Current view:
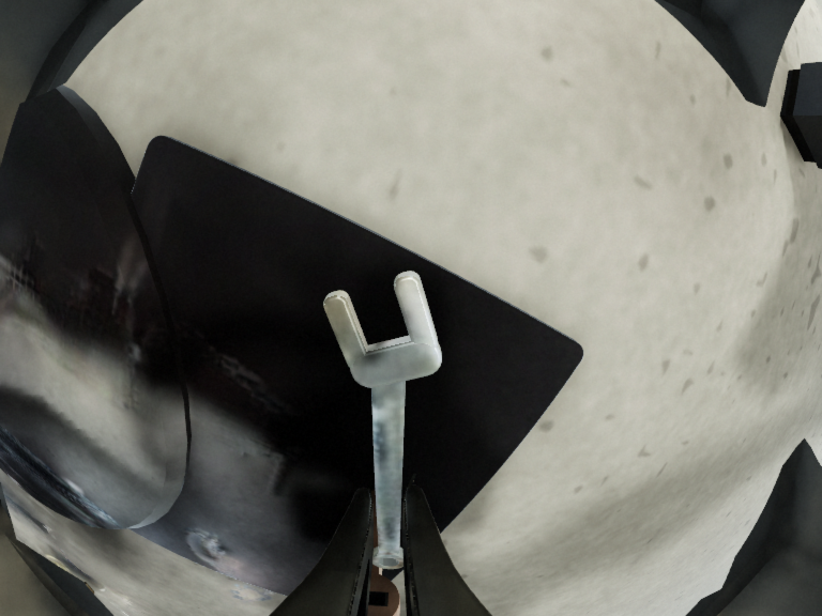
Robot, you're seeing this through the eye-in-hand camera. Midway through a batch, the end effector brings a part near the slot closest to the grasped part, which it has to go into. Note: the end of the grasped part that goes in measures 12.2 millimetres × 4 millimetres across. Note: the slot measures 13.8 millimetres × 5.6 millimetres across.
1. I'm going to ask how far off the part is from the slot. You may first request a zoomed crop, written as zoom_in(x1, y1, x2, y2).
zoom_in(290, 426, 480, 616)
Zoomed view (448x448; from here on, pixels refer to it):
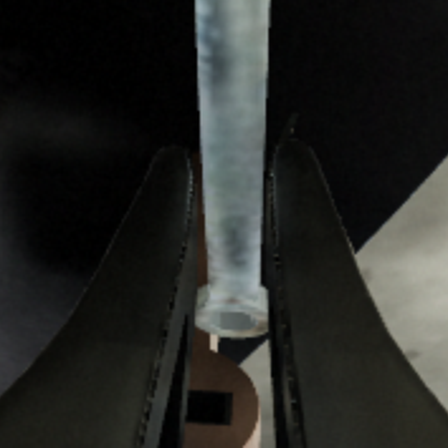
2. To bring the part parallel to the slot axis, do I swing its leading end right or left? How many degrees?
left, 1°
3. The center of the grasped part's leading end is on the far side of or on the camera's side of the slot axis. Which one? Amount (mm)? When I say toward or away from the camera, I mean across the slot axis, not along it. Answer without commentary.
far side, 9 mm
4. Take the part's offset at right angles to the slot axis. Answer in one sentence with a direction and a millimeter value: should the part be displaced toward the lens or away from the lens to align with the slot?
It should be displaced 9 mm toward the lens.
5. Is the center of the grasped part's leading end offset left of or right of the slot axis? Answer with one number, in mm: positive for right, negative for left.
9
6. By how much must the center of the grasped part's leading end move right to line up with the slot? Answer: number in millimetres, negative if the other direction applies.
-9
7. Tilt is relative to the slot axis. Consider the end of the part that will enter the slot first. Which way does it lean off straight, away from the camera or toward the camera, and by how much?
Away from the camera, 5°
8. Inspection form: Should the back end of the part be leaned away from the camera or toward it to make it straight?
The back end should be leaned 5° away from the camera.
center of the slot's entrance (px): (180,405)
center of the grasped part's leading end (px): (234,327)
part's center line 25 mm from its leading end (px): (233,250)
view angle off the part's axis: 26°
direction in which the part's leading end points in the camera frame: [-0.03, 0.91, 0.40]
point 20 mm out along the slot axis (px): (173,349)
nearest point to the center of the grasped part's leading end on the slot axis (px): (176,375)
